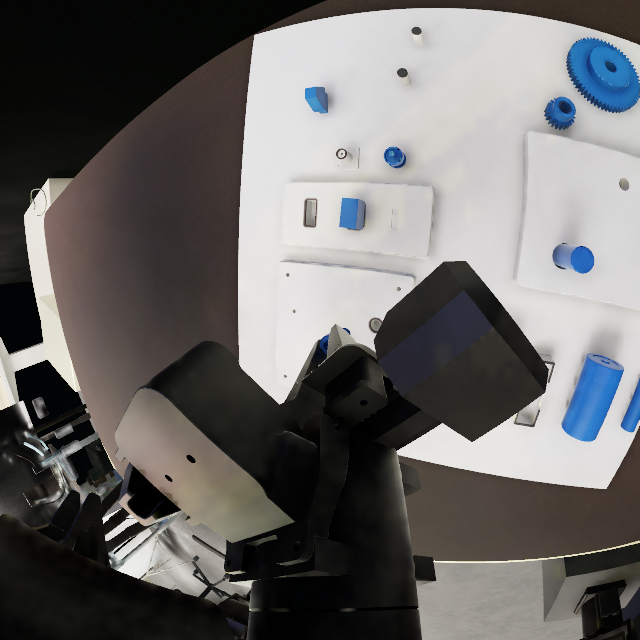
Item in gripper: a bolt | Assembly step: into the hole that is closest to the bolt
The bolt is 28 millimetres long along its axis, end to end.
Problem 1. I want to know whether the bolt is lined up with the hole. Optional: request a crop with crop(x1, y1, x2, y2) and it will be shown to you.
crop(320, 250, 420, 350)
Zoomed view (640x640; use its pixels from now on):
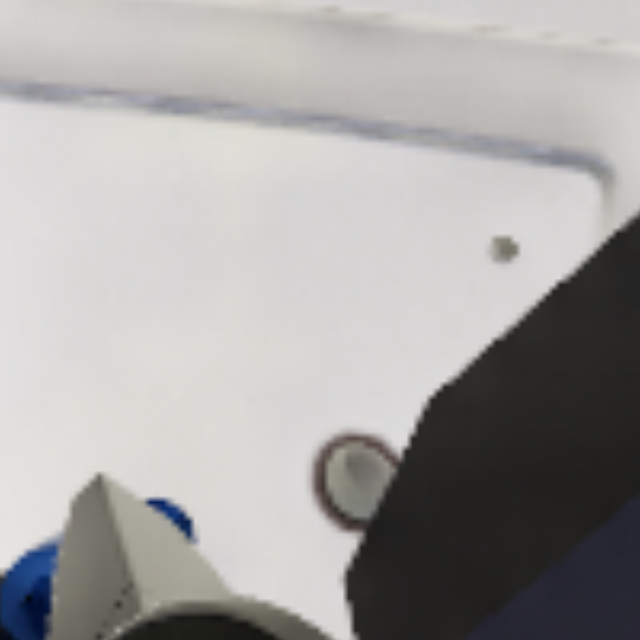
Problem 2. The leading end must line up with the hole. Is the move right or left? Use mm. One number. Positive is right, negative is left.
14.0
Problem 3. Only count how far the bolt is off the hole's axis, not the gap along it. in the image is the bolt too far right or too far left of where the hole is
too far left
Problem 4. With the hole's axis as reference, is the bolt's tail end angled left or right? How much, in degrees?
Hard to tell from this view: somewhere between 15.0° left and 44.0° right. I'd look again from closer, or from another side.
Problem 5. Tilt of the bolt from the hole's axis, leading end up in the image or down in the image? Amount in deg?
Hard to tell from this view: probably between 39.0° up and 21.0° down. I'd look again from closer, or from another side.
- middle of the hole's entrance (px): x=360, y=483
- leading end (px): x=161, y=532
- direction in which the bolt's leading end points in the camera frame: [0.42, -0.22, 0.88]
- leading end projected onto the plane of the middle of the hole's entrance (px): x=246, y=462
